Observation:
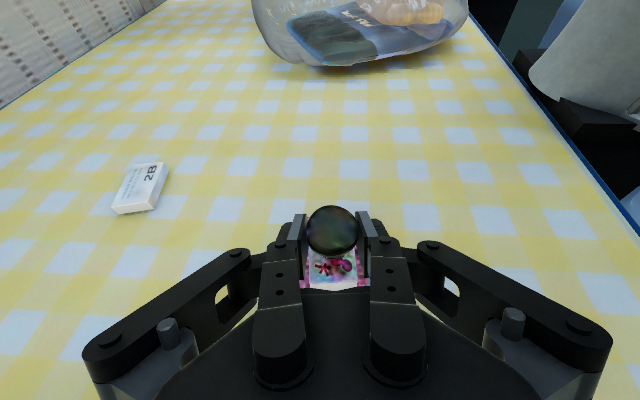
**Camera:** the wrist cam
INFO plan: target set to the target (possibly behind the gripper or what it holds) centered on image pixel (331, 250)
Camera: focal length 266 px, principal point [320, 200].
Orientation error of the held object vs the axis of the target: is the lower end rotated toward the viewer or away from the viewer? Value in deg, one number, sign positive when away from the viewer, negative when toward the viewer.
10.7

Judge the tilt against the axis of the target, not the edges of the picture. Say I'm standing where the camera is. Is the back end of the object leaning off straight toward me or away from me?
Toward

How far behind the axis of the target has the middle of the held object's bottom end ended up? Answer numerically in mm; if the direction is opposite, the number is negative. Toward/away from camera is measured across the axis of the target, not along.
2

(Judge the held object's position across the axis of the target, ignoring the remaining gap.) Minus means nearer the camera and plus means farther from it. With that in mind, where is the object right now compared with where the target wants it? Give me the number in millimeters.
+2 mm

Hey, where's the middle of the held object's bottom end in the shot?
[331, 244]

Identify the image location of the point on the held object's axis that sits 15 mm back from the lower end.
[331, 235]

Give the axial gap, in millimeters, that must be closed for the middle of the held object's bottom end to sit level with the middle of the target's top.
5 mm

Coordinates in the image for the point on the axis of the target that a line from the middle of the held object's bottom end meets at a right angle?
[331, 246]

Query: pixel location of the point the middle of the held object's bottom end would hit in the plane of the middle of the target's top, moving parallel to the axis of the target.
[331, 248]

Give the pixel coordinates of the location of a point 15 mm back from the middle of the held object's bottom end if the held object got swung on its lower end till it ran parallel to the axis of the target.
[331, 231]

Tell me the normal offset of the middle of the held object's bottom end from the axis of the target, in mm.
2
